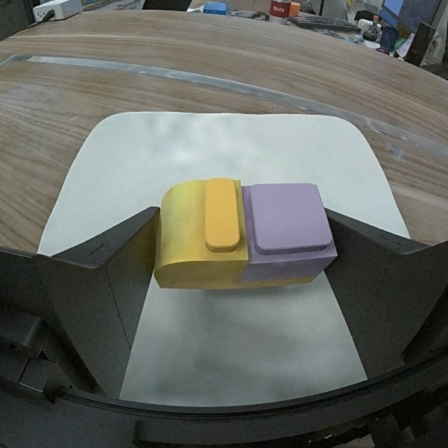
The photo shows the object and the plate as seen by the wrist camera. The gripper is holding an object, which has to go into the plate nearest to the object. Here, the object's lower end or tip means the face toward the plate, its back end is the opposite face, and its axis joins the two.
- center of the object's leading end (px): (235, 254)
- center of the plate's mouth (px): (234, 246)
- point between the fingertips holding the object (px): (232, 219)
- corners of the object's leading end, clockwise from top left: (166, 223), (298, 221), (310, 282), (160, 288)
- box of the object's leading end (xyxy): [160, 221, 310, 288]
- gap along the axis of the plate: 10.4 mm
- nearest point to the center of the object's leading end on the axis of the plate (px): (236, 237)
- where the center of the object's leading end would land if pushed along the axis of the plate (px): (233, 262)
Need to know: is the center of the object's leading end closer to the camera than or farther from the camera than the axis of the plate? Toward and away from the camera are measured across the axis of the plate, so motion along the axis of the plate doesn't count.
closer
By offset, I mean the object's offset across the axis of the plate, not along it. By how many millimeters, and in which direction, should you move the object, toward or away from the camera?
8.4 mm away from the camera
